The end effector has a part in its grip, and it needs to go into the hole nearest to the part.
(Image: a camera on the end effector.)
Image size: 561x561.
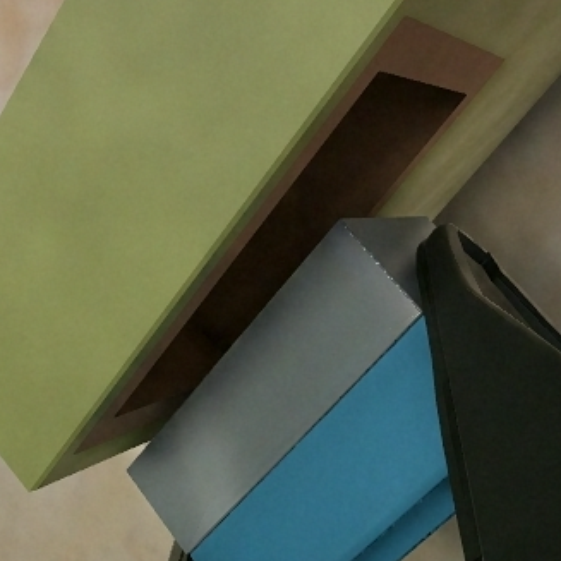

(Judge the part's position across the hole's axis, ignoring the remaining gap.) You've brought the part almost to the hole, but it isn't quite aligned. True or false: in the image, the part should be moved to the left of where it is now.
False

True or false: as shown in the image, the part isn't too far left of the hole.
False

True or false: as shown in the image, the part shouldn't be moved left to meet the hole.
True

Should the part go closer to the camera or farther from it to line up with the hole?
Closer

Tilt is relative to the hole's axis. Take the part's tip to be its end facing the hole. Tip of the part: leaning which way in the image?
Right

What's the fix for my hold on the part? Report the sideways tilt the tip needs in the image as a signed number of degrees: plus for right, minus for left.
-3°

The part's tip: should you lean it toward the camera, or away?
toward

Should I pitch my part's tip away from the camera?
No.

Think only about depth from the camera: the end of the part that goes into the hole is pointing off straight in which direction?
Away from the camera
